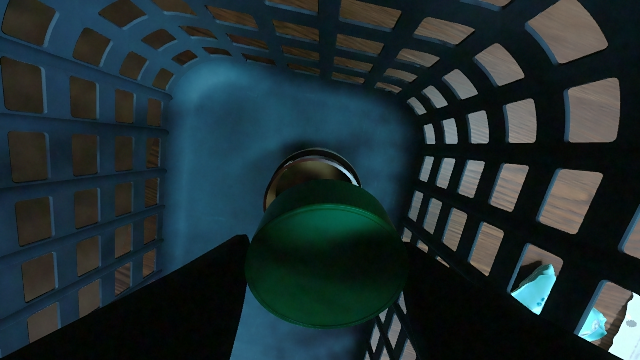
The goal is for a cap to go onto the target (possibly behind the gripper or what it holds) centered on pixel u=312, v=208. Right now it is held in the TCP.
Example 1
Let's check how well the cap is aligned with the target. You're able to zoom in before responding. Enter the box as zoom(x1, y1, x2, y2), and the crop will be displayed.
zoom(180, 110, 400, 330)
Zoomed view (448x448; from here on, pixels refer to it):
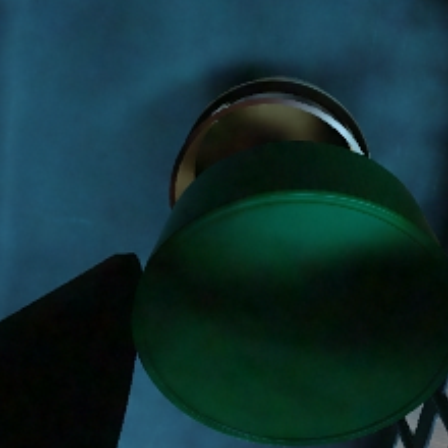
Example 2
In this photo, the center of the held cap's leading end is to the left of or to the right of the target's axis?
right
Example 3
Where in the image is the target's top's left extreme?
(168, 191)
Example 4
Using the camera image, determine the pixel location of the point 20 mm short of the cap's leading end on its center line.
(298, 327)
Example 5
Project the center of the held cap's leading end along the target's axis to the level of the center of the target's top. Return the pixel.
(295, 237)
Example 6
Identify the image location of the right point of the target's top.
(373, 209)
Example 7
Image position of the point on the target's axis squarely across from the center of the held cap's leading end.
(266, 221)
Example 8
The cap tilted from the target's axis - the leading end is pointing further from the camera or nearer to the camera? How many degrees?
nearer, 10.0°
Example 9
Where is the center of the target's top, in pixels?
(270, 200)
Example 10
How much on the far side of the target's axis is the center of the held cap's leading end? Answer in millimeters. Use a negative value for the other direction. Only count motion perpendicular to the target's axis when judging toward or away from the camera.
10.9
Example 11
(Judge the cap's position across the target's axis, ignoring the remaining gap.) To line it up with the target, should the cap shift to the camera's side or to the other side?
the camera's side
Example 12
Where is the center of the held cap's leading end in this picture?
(295, 264)
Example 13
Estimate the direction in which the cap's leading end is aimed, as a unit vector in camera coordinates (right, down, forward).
[0.00, -0.36, 0.93]
